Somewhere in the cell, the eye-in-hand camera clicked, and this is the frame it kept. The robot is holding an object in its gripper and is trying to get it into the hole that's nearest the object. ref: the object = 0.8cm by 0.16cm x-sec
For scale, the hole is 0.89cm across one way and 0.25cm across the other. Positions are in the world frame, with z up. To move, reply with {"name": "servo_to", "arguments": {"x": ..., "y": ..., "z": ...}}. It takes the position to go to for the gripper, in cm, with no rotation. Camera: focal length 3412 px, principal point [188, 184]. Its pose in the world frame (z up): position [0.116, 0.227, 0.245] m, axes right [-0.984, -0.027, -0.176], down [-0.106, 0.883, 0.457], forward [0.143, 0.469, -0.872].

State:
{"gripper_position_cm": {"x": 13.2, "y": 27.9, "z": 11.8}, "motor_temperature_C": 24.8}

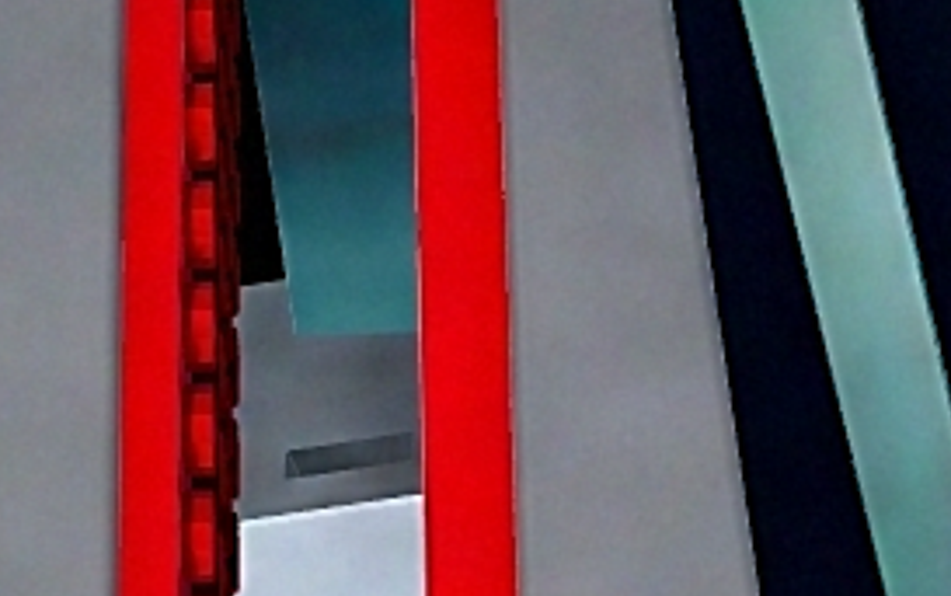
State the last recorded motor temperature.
24.8 C
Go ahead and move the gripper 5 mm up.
{"name": "servo_to", "arguments": {"x": 13.2, "y": 27.9, "z": 12.3}}
